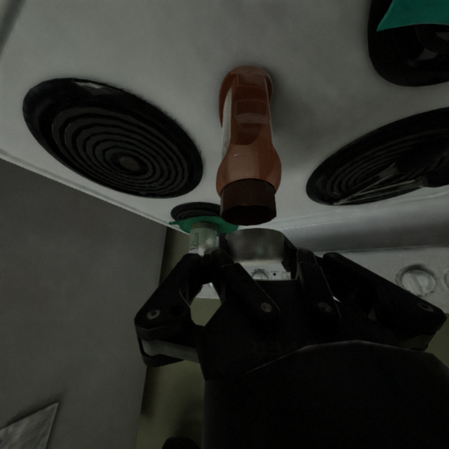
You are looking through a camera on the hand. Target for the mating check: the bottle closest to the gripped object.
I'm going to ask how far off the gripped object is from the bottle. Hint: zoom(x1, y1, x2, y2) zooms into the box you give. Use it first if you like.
zoom(200, 190, 300, 290)
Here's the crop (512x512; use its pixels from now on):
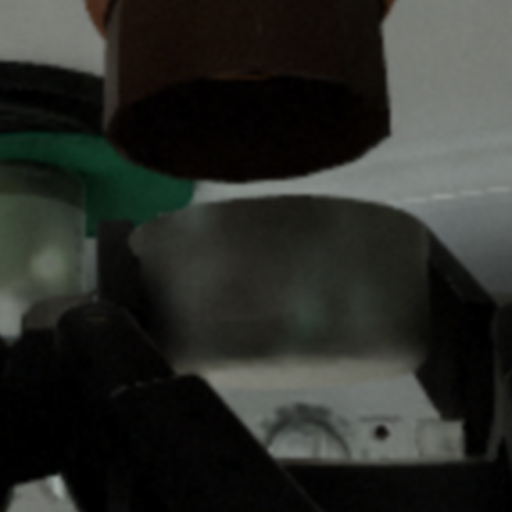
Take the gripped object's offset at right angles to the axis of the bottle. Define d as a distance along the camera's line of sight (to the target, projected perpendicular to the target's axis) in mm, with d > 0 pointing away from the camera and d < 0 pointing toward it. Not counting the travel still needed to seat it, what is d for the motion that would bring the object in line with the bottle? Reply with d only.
-21.7
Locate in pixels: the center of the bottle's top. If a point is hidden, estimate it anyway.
(245, 136)
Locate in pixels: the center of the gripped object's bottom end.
(272, 241)
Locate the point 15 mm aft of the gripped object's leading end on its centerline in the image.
(276, 322)
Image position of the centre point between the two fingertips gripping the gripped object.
(254, 254)
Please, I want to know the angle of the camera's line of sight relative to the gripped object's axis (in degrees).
74
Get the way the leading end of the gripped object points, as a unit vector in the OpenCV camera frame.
[0.01, -0.94, 0.35]
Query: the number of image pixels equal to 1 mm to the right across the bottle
6.0
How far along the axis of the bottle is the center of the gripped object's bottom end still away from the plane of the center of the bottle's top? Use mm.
12.1 mm
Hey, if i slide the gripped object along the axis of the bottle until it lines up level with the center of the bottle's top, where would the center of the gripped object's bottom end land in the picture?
(269, 180)
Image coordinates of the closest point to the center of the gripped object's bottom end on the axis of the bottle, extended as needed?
(247, 205)
